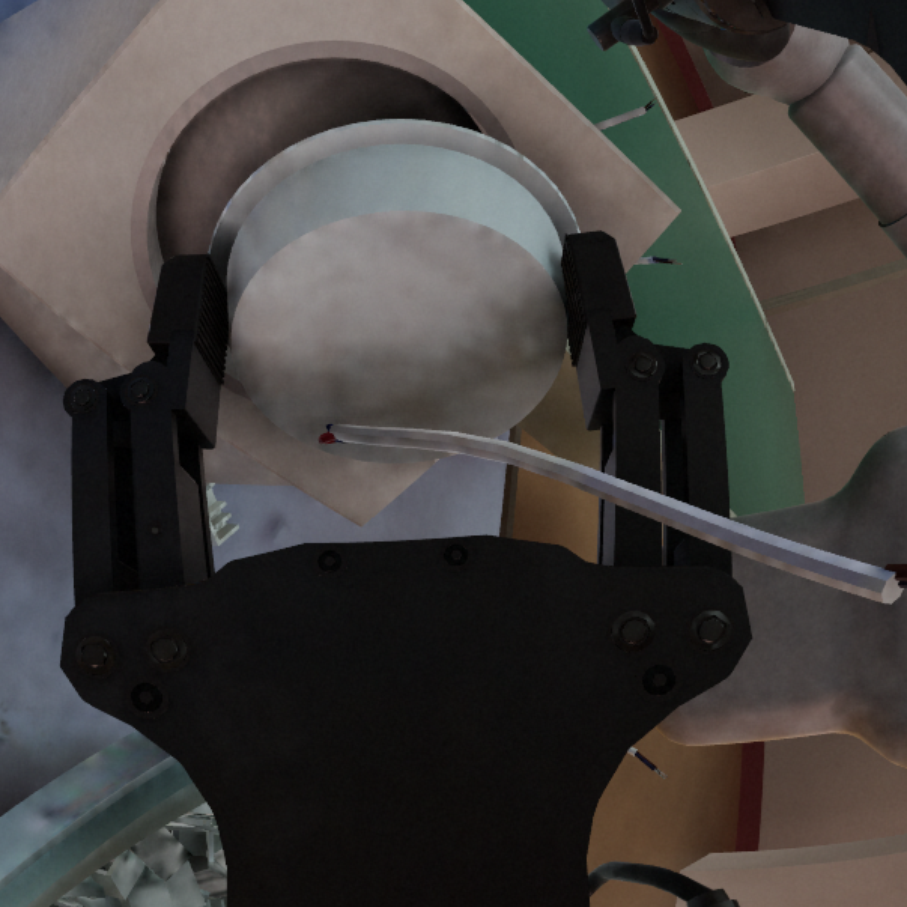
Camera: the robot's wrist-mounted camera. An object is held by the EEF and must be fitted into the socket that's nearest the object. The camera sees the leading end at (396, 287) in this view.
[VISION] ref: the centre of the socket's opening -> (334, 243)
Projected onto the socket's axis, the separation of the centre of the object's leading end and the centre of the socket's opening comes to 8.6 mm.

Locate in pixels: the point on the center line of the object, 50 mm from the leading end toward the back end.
(407, 482)
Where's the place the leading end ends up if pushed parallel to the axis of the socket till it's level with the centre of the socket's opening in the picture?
(391, 271)
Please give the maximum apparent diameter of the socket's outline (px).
371 px
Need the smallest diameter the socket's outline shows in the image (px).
343 px
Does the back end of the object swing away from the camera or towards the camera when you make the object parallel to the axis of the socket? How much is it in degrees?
towards, 11°
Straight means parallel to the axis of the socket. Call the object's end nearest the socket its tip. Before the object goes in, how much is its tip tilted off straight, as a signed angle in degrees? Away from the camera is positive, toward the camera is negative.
-11°
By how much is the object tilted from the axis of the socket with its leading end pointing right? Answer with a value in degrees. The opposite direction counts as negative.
8
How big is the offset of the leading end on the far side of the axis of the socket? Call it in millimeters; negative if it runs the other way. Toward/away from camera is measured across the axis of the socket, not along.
8.7
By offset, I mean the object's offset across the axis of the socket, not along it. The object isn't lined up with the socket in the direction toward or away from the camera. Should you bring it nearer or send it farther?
Nearer
